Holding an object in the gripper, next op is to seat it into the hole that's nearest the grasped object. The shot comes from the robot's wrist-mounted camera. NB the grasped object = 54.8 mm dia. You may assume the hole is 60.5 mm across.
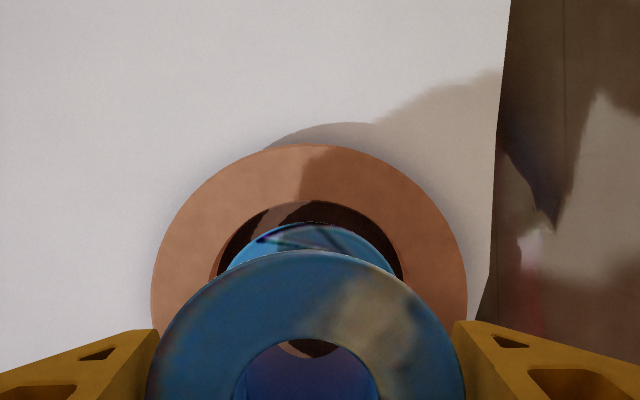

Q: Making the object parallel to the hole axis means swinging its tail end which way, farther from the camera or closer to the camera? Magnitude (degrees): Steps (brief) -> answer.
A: If it were straight, the object would be seen about 17° from end-on
It's seen about 16° from end-on
Its tail end leans 17 - 16 = 1° closer to the camera, so its leading end points farther from the camera
Final answer: 1° farther
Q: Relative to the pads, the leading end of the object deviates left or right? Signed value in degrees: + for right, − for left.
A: 0
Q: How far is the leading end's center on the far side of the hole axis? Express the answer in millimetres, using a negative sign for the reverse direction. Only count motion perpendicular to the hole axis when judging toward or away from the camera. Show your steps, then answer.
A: Leading end at (309, 316), hole at (309, 303)
Gap along the axis ≈ 1.9 mm
Pushed straight in, it lands at (309, 314)
Its miss has a component of 11.0 px farther from the camera
Scale that way ≈ 3.36 px/mm
Offset = 11.0 / 3.36 = 3.3 mm
Final answer: 3.3
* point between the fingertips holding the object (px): (307, 340)
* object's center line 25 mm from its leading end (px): (308, 345)
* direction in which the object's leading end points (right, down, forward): [-0.01, -0.03, 1.00]
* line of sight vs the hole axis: 16°
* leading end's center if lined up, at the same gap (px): (309, 305)
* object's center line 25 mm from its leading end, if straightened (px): (309, 348)
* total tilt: 2°
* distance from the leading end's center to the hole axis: 3.3 mm
